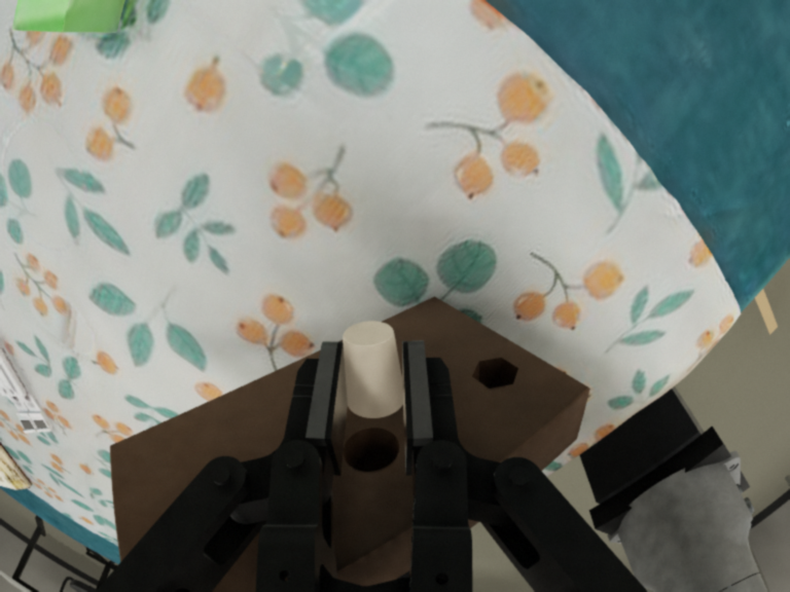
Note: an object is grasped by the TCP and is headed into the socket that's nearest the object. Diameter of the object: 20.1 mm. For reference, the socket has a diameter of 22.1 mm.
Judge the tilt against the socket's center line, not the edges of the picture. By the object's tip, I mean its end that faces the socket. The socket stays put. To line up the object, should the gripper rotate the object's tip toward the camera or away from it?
Rotate the tip 4.1° away from the camera.
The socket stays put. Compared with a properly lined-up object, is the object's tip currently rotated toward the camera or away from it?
The tip is rotated 4.1° toward the camera.
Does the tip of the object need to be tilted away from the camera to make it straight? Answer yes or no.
yes
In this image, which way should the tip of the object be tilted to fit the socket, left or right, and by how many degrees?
Right, 4.4 degrees
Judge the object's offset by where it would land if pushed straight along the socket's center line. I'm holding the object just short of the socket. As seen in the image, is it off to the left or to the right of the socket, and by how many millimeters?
To the right, 6 mm
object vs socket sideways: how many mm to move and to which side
6 mm, left
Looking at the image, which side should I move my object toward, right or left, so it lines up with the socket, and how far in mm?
Left, 6 mm
